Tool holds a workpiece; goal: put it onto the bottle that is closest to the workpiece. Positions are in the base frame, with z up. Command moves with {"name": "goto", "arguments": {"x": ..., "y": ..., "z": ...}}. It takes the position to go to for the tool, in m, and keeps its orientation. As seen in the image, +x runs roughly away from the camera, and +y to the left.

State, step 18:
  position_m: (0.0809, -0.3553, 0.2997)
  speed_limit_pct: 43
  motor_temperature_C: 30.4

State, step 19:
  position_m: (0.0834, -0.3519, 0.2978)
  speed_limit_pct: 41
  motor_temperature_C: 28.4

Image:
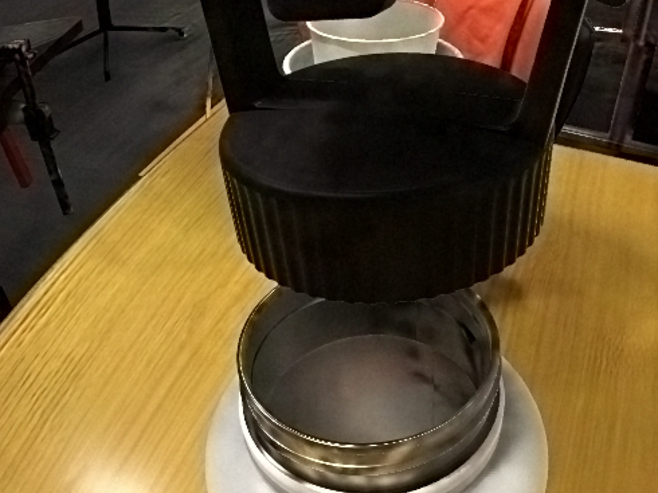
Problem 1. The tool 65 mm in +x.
{"name": "goto", "arguments": {"x": 0.1484, "y": -0.3519, "z": 0.2978}}

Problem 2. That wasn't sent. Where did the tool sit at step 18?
(0.0809, -0.3553, 0.2997)

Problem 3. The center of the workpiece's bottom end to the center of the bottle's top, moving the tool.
{"name": "goto", "arguments": {"x": 0.0625, "y": -0.3495, "z": 0.2771}}
